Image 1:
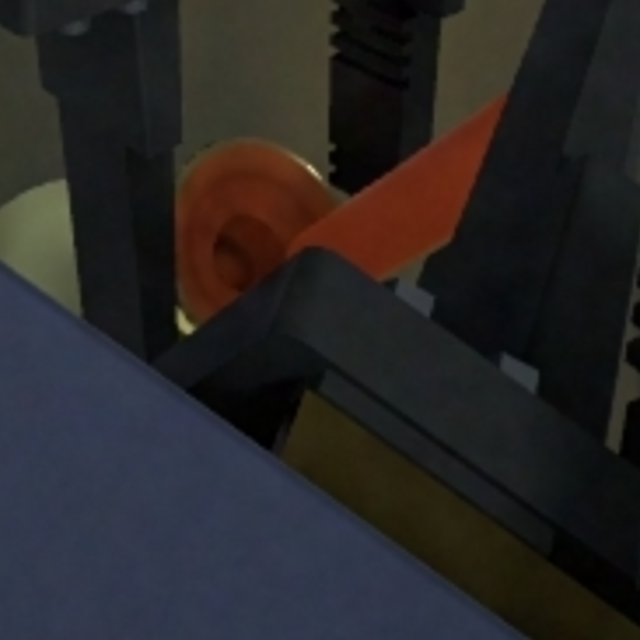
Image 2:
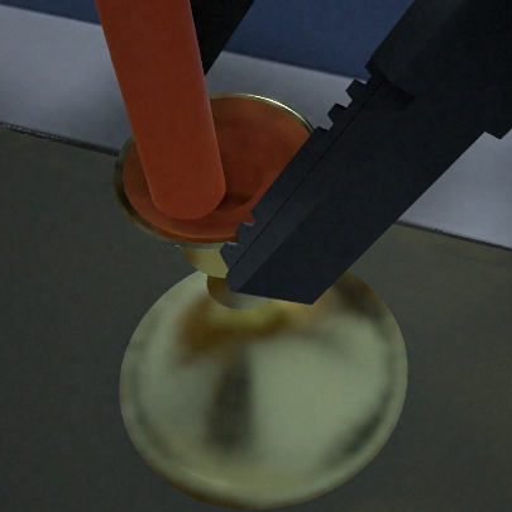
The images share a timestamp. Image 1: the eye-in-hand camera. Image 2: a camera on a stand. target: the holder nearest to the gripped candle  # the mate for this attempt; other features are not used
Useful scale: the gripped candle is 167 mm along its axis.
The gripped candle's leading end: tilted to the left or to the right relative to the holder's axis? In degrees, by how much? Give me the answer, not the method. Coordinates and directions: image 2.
left, 1°
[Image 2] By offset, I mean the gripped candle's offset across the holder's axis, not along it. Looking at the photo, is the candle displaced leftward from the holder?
Yes
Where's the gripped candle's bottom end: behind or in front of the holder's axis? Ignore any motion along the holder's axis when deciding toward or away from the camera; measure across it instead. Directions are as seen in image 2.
in front
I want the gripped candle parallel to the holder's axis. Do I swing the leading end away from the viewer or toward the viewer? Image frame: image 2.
away
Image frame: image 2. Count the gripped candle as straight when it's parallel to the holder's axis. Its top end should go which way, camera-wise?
Toward the camera.
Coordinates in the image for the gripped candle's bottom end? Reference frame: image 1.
(316, 269)
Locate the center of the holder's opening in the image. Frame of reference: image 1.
(263, 245)
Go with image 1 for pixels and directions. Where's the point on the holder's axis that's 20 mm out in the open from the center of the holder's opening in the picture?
(327, 204)
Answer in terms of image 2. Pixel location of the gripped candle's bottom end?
(189, 195)
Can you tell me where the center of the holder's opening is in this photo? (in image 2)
(219, 162)
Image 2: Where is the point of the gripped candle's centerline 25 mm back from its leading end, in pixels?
(158, 64)
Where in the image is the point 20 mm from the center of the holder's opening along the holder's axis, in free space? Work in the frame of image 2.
(198, 65)
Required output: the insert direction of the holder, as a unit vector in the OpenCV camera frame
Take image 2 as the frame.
[0.02, 0.59, 0.81]
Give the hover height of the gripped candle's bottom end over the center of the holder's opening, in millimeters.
1 mm
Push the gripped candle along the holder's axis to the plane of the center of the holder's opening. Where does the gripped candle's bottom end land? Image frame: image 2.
(191, 200)
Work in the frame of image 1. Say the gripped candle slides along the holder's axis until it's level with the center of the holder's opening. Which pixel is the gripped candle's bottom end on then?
(312, 272)
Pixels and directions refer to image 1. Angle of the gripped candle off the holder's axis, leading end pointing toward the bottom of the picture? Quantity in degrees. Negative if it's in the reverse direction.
1
